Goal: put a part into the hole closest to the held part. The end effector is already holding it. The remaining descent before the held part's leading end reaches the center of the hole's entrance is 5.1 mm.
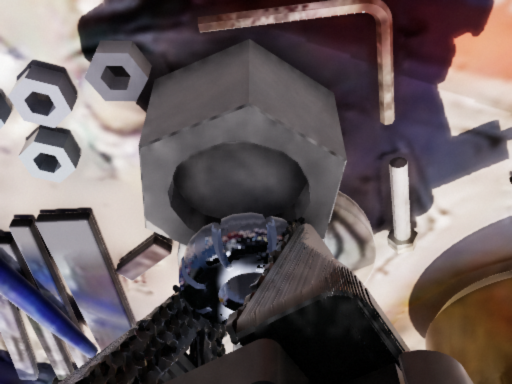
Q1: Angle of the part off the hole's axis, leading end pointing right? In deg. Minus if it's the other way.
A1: -6
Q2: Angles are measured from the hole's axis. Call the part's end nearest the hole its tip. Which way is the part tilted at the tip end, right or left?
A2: Left
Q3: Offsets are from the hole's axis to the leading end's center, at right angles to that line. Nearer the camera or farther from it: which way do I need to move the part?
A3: Nearer the camera.
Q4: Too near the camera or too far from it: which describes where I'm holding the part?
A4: Too far from it.
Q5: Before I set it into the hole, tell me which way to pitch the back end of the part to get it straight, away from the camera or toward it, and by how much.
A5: Away from the camera by 3°
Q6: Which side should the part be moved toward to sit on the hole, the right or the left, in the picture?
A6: left
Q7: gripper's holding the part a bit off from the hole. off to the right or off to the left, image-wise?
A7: to the right
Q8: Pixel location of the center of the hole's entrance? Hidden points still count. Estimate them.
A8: (239, 197)
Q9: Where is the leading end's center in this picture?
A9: (245, 253)
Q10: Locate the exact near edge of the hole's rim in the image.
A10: (240, 140)
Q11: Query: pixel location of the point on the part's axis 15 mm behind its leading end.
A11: (250, 292)
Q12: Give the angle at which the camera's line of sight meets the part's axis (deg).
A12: 48°
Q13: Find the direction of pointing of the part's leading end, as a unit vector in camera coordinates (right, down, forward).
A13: [-0.11, -0.65, 0.75]
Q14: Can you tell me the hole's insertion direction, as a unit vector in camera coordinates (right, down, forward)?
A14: [0.00, -0.69, 0.72]
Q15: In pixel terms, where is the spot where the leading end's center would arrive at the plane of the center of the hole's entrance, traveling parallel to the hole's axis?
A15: (245, 240)
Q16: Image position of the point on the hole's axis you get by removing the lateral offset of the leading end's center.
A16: (239, 209)
